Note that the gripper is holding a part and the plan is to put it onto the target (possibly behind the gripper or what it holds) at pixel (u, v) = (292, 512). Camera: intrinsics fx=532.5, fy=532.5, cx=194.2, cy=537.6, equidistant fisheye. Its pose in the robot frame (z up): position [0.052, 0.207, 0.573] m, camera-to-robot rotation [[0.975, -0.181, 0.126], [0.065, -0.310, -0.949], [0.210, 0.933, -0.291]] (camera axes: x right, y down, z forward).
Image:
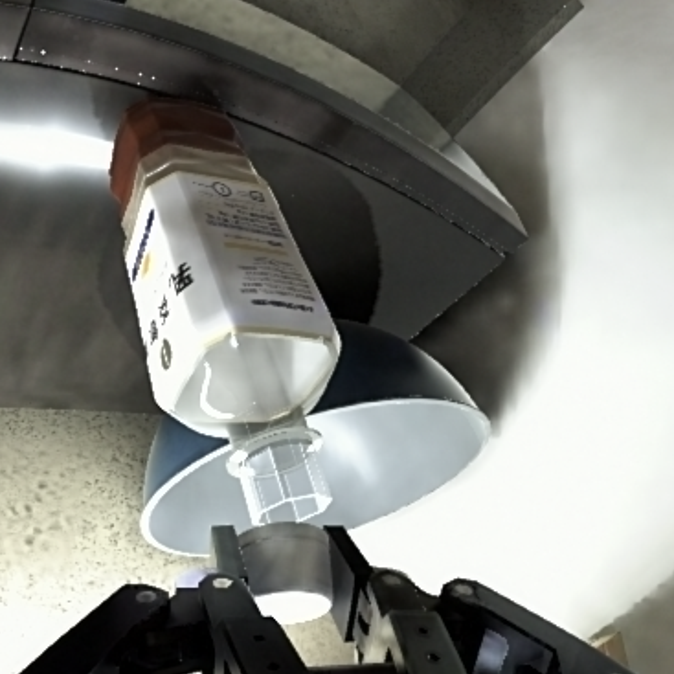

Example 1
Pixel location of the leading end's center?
(279, 544)
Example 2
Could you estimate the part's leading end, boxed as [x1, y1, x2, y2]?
[230, 520, 328, 564]
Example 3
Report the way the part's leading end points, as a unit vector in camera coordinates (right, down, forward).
[-0.01, -0.89, 0.45]
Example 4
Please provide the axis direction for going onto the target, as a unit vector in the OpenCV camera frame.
[-0.21, -0.93, 0.29]
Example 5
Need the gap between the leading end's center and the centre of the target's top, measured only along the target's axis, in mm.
8.4
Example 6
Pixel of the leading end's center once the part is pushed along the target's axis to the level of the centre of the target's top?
(272, 520)
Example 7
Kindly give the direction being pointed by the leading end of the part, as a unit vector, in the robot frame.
[0.21, -0.15, -0.97]
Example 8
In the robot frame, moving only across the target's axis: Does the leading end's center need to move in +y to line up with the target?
Yes
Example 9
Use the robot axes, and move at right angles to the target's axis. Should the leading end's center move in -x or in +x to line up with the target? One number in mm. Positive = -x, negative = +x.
-5.4
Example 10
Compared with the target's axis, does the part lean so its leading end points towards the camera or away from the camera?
Away
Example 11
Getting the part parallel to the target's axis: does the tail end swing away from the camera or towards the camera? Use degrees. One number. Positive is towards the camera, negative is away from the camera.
-12
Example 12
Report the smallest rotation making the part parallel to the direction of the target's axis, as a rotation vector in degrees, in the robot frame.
[9, 12, 0]
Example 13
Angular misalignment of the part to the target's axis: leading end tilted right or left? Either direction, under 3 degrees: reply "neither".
Right
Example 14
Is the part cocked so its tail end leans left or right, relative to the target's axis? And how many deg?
9 degrees left
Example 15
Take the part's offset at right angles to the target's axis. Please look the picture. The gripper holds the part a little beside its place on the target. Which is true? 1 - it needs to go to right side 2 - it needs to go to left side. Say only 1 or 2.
1
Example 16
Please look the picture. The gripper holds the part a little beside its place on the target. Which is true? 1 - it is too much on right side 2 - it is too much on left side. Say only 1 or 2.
2
